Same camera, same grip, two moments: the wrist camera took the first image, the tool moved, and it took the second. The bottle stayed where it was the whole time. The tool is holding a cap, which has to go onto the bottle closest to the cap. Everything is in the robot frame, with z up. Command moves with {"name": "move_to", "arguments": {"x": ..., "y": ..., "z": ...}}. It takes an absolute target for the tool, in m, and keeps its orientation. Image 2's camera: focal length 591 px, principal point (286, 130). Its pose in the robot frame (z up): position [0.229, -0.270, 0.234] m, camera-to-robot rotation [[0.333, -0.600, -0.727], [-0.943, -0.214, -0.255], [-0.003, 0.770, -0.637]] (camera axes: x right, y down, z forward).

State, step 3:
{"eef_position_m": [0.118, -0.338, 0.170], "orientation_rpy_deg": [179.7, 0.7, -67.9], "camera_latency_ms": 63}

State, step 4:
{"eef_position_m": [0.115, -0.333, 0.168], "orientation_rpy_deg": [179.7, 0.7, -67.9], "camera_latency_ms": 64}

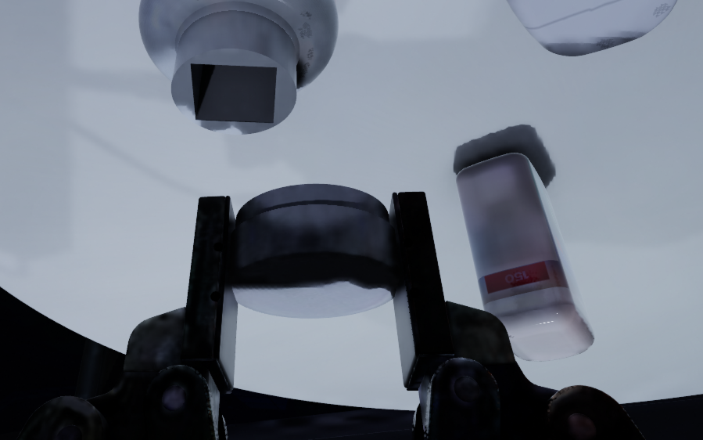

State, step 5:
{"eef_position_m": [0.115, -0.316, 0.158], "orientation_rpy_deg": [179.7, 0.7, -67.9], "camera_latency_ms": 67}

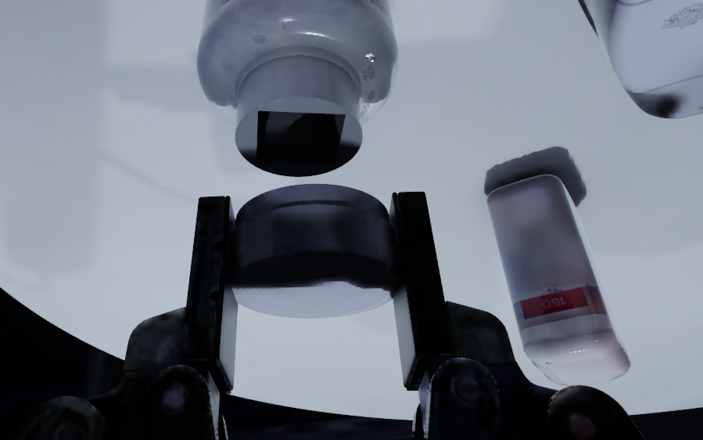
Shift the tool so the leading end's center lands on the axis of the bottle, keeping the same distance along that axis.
{"name": "move_to", "arguments": {"x": 0.120, "y": -0.311, "z": 0.158}}
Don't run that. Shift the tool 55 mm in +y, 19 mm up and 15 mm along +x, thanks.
{"name": "move_to", "arguments": {"x": 0.130, "y": -0.261, "z": 0.177}}
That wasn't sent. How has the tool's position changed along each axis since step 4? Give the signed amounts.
[0.000, 0.017, -0.010]
